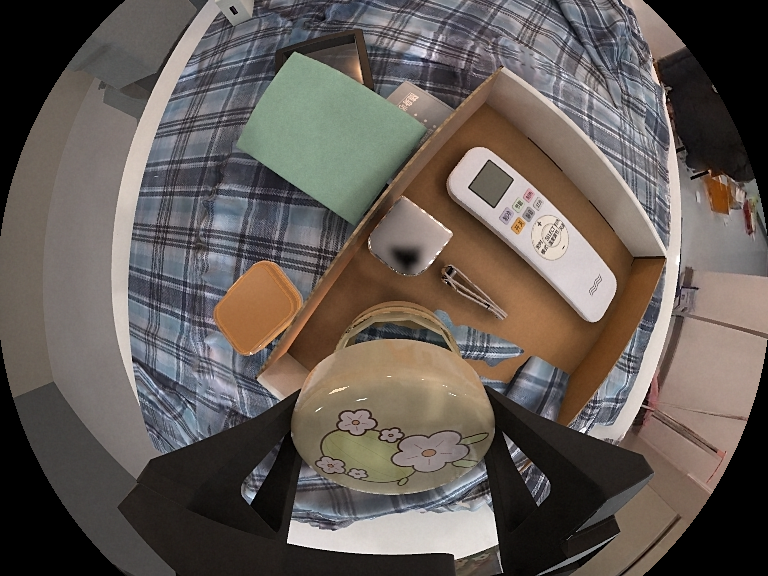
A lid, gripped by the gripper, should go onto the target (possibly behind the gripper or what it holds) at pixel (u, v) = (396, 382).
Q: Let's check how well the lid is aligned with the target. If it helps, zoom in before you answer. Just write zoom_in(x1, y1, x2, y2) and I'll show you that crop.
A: zoom_in(260, 286, 550, 576)
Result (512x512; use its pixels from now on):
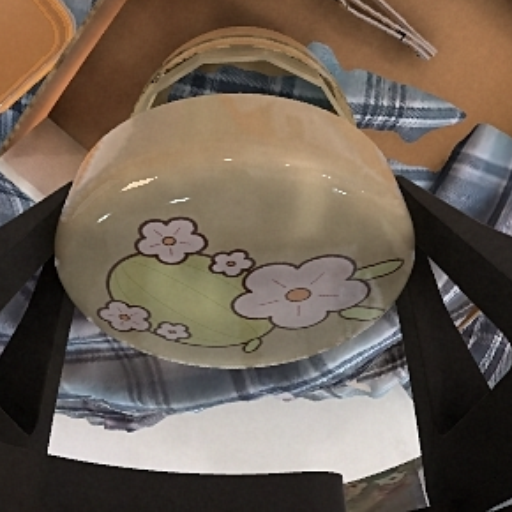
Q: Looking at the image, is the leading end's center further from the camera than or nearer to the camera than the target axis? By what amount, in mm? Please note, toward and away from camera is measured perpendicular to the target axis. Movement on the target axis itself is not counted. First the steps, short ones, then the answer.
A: Leading end at (234, 231), target at (241, 169)
Gap along the axis ≈ 32.2 mm
Pushed straight on, it lands at (237, 171)
Its miss has a component of 2.3 px further from the camera
Scale that way ≈ 3.07 px/mm
Offset = 2.3 / 3.07 = 0.7 mm
Answer: further, 0.7 mm
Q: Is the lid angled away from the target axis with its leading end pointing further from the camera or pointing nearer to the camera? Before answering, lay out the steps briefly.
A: If it were straight, the lid would be seen about 33° from end-on
It's seen about 48° from end-on
Its tail end leans 48 - 33 = 15° further from the camera, so its leading end points nearer to the camera
Answer: nearer
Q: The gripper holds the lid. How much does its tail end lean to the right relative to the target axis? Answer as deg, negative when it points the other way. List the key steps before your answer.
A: Leading end at (234, 231)
20 mm back along its center line: (235, 303)
If it were straight, that would be at (232, 286)
The difference has a component of 3.8 px to the right
At about 5.22 px/mm, that's 3.8 / 5.22 = 0.7 mm
Its tail end leans asin(0.7 / 20) = 2° that way, so its leading end points to the left
Answer: +2
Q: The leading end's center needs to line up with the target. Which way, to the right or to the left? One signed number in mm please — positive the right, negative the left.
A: +1.1
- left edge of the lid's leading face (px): (74, 222)
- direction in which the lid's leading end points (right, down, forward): [0.02, -0.35, 0.94]
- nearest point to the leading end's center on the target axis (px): (239, 229)
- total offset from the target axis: 1.4 mm
